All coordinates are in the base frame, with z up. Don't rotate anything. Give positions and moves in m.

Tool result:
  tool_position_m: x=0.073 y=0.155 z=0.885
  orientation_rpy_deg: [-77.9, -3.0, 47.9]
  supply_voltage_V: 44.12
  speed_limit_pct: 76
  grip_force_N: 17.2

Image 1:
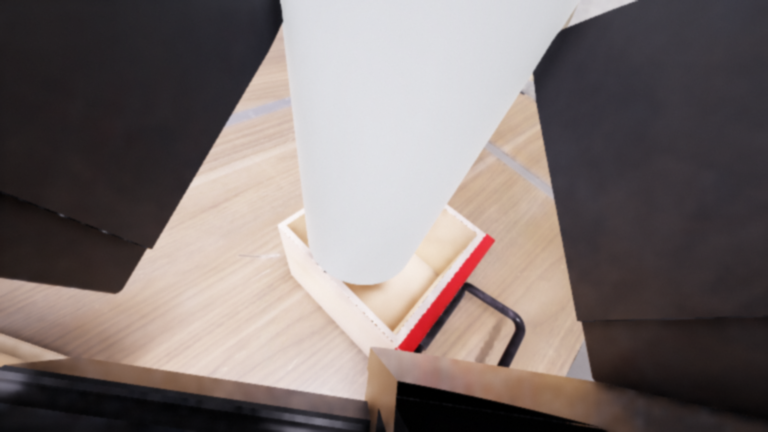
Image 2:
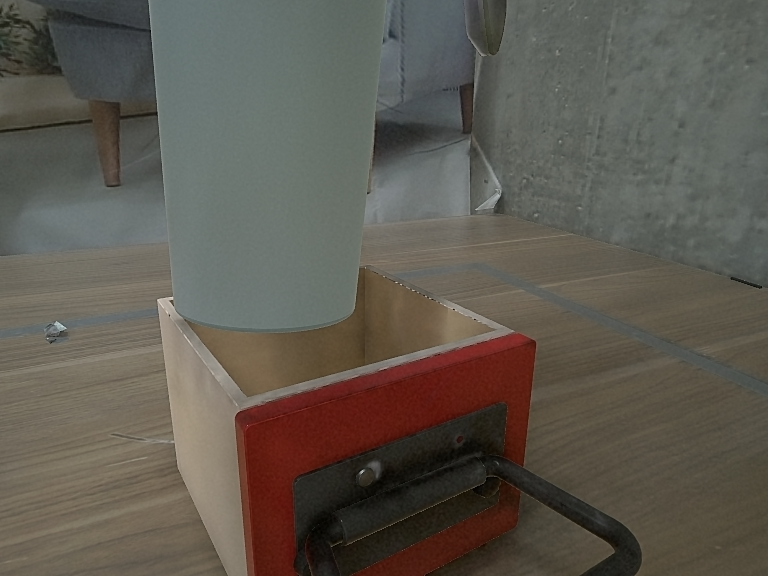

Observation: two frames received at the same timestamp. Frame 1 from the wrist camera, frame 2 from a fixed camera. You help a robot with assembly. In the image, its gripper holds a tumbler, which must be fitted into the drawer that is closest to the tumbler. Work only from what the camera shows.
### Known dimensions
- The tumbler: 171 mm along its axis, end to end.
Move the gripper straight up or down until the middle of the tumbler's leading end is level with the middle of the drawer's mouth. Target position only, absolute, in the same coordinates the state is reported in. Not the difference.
x=0.073 y=0.155 z=0.880
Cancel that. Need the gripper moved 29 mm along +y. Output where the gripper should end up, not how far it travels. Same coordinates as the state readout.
x=0.073 y=0.184 z=0.885
